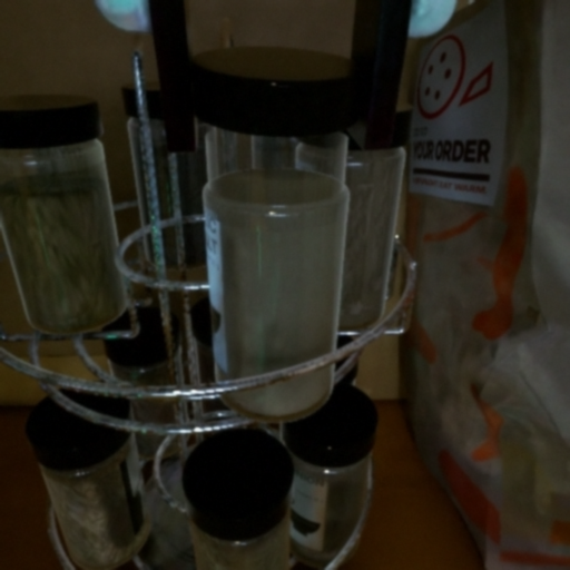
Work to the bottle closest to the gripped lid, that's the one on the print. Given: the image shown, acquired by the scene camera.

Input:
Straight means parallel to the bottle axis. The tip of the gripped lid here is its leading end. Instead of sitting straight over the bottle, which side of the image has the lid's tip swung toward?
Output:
Left
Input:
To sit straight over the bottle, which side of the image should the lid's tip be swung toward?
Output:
Right
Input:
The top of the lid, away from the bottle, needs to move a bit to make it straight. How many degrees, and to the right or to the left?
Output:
2° to the left
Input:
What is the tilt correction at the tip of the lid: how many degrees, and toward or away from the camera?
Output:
7° toward the camera
